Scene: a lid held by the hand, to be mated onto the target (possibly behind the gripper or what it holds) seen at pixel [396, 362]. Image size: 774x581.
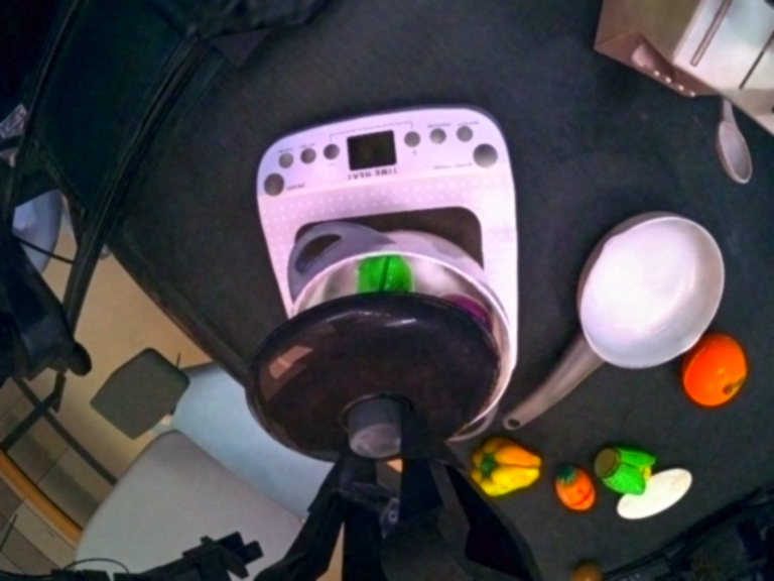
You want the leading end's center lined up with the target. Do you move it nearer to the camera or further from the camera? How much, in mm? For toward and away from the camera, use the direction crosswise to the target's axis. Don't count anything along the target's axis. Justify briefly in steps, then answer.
Leading end at [375, 393], target at [396, 362]
Gap along the axis ≈ 23.8 mm
Pushed straight on, it lands at [384, 361]
Its miss has a component of 2.7 px further from the camera
Scale that way ≈ 1.58 px/mm
Offset = 2.7 / 1.58 = 1.7 mm
So: 1.7 mm nearer

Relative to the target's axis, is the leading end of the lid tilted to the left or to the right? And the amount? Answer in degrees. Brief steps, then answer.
Leading end at [375, 393]
20 mm back along its center line: [382, 429]
If it were straight, that would be at [366, 424]
The difference has a component of 16.4 px to the right
At about 2.43 px/mm, that's 16.4 / 2.43 = 6.7 mm
Its back end leans asin(6.7 / 20) = 20° that way, so its leading end points to the left
So: 20° left

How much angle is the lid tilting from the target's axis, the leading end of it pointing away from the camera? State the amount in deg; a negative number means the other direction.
-7

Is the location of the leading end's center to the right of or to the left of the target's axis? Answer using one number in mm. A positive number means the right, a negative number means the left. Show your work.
Leading end at [375, 393], target at [396, 362]
Gap along the axis ≈ 23.8 mm
Pushed straight on, it lands at [384, 361]
Its miss has a component of 11.2 px to the left
Scale that way ≈ 2.01 px/mm
Offset = 11.2 / 2.01 = 5.6 mm
So: -5.6

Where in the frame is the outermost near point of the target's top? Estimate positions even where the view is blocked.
[424, 254]

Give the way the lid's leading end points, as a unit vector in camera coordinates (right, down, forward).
[-0.15, -0.58, 0.80]

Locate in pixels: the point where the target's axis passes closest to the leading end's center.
[388, 393]

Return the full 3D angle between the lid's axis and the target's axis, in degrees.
21

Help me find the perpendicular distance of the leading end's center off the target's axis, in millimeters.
5.8
